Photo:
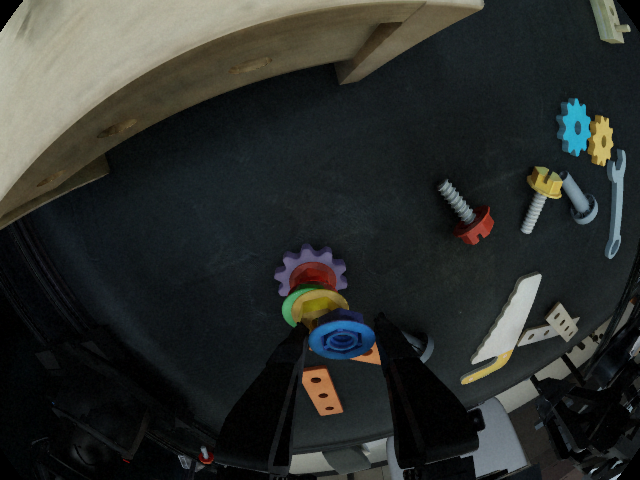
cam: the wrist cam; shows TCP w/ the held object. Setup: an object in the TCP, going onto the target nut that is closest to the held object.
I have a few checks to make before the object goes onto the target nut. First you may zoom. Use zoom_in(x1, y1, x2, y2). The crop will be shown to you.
zoom_in(280, 220, 440, 380)
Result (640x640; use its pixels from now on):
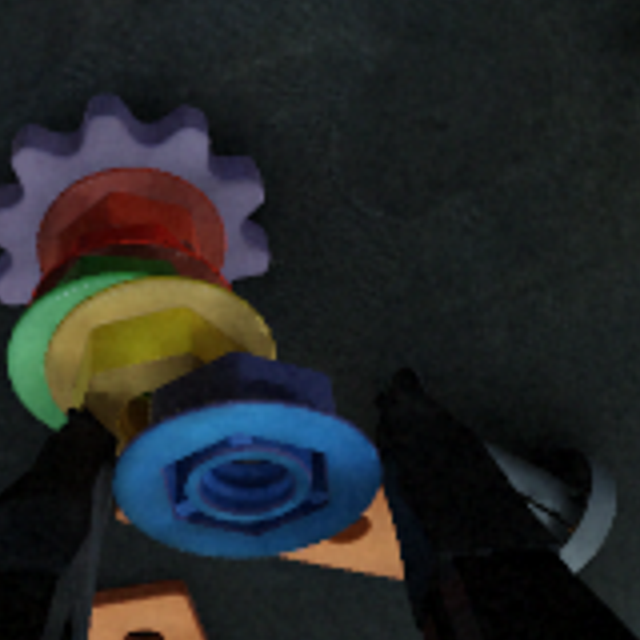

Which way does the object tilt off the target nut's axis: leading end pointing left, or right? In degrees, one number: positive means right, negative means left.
4

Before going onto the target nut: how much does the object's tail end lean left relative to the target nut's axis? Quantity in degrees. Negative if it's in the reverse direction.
4

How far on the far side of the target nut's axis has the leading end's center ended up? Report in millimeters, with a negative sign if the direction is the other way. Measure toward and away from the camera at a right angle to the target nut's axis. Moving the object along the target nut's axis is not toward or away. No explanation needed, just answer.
-3

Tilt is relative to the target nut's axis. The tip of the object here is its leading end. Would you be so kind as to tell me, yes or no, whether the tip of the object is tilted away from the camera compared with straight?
No
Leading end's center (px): (244, 416)
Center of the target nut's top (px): (163, 422)
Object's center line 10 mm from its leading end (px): (247, 474)
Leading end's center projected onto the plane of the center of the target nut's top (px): (242, 399)
